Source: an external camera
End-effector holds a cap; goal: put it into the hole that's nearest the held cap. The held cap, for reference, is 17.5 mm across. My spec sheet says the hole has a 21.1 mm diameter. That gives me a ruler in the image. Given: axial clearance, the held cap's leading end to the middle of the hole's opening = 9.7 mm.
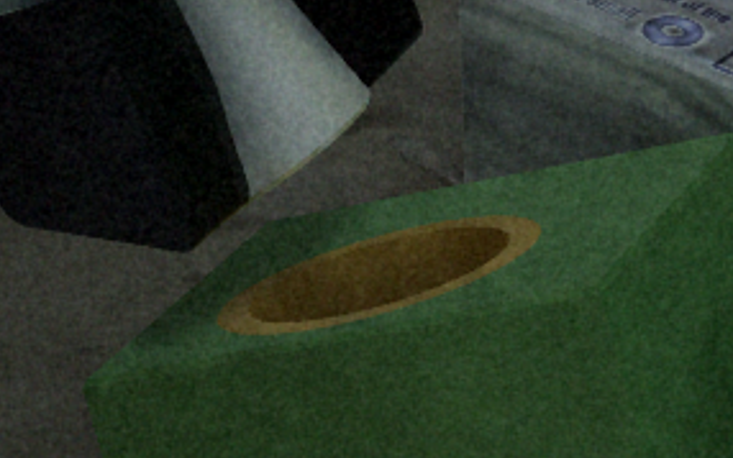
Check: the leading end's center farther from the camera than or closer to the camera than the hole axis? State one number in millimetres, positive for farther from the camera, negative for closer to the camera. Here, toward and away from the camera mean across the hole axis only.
4

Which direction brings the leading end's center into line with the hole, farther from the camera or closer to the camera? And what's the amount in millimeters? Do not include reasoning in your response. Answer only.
4 mm closer

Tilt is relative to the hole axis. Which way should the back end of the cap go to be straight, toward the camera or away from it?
Toward the camera, by 3.1°.

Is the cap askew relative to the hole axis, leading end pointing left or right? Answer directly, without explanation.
right
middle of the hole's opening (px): [379, 274]
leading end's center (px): [283, 162]
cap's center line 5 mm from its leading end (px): [245, 111]
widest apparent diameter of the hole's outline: 271 px
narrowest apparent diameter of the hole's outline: 61 px
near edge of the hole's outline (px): [388, 304]
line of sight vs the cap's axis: 82.2°
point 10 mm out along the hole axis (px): [344, 151]
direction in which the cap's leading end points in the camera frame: [0.58, 0.80, 0.12]
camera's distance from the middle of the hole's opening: 44.7 cm
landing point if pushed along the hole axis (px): [317, 281]
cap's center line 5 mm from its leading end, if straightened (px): [266, 101]
